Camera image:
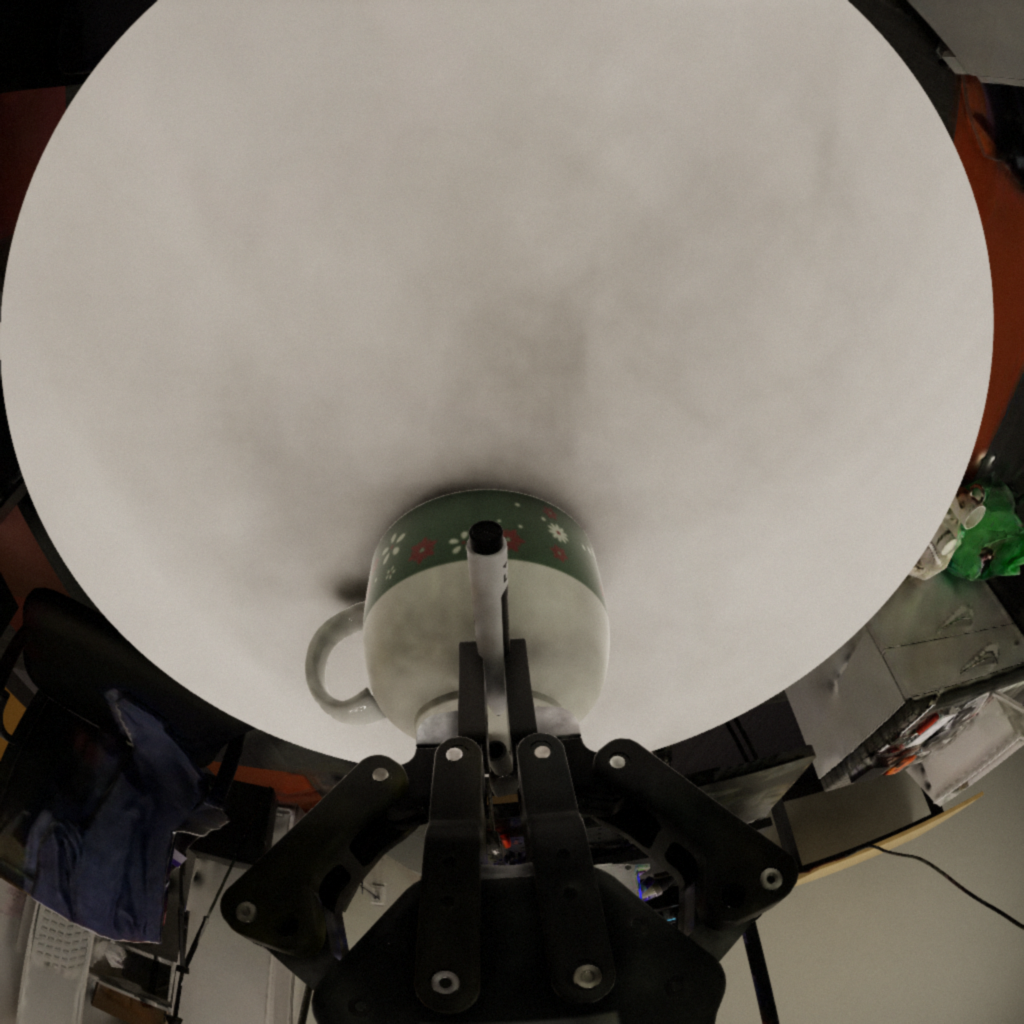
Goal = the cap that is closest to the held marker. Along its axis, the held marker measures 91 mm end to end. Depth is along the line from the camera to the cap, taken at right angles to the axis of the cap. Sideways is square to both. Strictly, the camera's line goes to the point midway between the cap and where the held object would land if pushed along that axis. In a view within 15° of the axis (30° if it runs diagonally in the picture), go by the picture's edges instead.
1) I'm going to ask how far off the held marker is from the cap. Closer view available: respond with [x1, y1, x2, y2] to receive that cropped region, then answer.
[430, 650, 550, 770]
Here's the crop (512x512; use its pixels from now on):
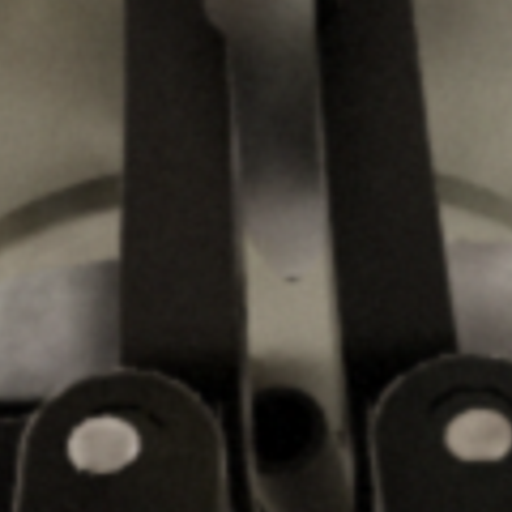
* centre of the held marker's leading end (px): (292, 279)
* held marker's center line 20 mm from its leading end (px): (283, 163)
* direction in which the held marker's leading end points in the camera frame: [0.01, 0.77, 0.63]
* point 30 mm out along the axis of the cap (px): (207, 295)
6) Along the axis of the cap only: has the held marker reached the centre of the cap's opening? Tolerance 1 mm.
no
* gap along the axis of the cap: 34 mm
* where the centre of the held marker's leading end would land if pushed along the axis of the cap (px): (359, 432)
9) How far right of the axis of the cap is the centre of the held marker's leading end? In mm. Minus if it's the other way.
7
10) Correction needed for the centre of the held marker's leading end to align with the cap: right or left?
left
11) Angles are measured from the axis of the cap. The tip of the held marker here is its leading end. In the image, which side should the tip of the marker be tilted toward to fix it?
Right
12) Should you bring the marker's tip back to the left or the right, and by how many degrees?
The right, 9°
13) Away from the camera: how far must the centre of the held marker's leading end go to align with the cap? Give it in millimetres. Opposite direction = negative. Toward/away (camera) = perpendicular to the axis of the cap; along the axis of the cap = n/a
4
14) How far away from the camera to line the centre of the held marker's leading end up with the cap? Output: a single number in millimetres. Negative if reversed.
4
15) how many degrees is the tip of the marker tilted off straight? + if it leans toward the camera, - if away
-4°
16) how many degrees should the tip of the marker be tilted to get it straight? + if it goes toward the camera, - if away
+4°
